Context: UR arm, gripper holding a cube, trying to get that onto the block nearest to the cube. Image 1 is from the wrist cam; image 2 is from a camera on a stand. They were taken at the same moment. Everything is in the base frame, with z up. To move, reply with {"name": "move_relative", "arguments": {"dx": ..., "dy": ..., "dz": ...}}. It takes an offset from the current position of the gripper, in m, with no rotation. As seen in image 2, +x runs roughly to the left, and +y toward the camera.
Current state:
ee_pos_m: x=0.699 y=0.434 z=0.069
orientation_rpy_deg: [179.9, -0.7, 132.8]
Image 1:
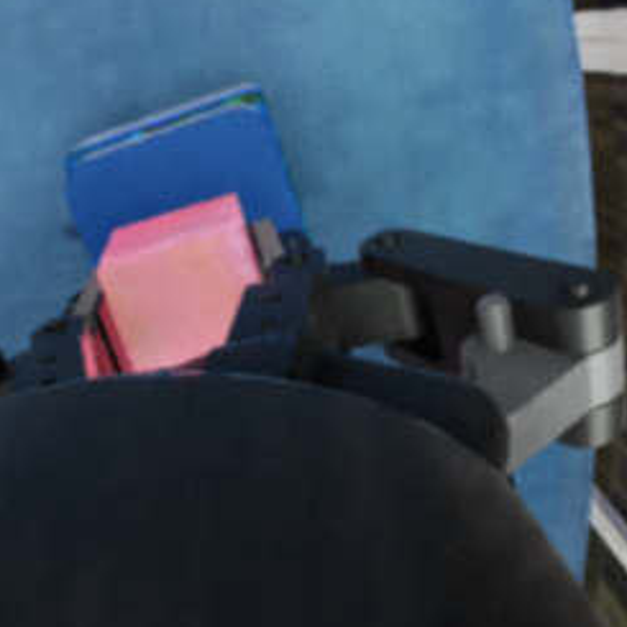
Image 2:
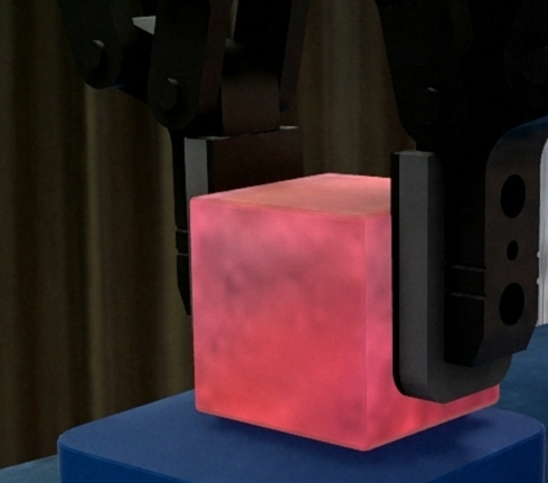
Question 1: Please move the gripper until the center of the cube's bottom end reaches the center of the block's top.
{"name": "move_relative", "arguments": {"dx": 0.008, "dy": 0.004, "dz": -0.002}}

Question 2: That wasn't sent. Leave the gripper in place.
{"name": "move_relative", "arguments": {"dx": 0.000, "dy": 0.000, "dz": 0.000}}

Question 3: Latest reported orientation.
[179.9, -0.7, 132.8]
